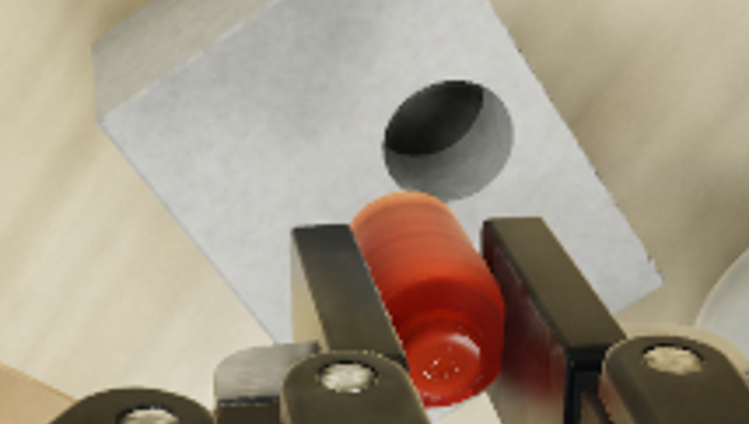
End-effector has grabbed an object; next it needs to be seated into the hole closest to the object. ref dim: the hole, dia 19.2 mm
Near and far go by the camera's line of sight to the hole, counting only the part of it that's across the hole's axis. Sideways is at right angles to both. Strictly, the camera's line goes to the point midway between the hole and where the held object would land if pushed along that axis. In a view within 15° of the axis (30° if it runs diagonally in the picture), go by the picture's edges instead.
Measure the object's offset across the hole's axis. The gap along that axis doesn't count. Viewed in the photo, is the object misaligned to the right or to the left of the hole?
Left

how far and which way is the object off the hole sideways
11.9 mm left

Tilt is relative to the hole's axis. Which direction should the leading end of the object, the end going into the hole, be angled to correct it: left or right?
left
